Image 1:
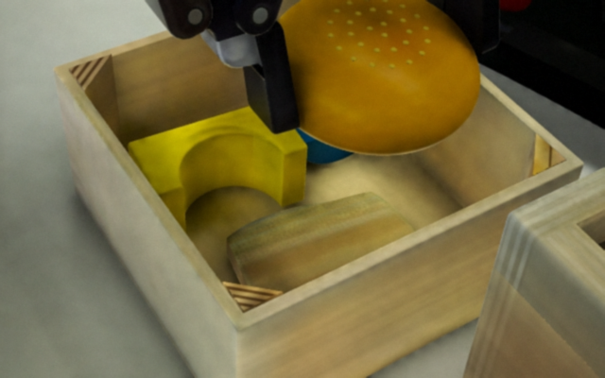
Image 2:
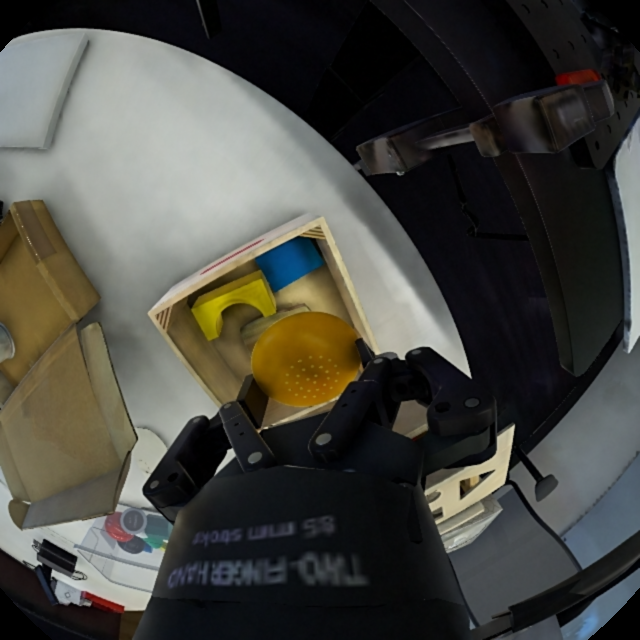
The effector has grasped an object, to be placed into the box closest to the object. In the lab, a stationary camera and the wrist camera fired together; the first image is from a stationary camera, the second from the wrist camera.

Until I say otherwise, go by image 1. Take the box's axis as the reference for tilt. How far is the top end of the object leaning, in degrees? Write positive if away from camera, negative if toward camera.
-5°
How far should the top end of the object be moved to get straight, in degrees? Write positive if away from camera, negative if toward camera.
+5°
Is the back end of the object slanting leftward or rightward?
It slants rightward.
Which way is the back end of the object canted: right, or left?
It's canted right.
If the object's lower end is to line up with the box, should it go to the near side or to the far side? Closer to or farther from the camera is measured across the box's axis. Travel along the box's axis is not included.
Near side
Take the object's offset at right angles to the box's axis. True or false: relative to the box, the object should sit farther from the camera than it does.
False
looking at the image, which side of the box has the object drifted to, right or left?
right
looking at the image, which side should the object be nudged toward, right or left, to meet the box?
left
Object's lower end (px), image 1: (369,78)
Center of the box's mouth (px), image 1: (309,113)
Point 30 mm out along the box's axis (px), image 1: (314,42)
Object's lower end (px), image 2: (306,358)
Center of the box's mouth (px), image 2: (275,347)
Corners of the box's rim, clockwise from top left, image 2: (154,315), (319,224), (383,372), (247,434)
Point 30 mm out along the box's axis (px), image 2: (278,371)
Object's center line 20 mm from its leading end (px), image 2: (312,377)
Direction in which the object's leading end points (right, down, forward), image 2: [-0.22, -0.47, 0.85]
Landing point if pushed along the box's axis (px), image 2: (303,347)
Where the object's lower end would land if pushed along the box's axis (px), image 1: (365,112)
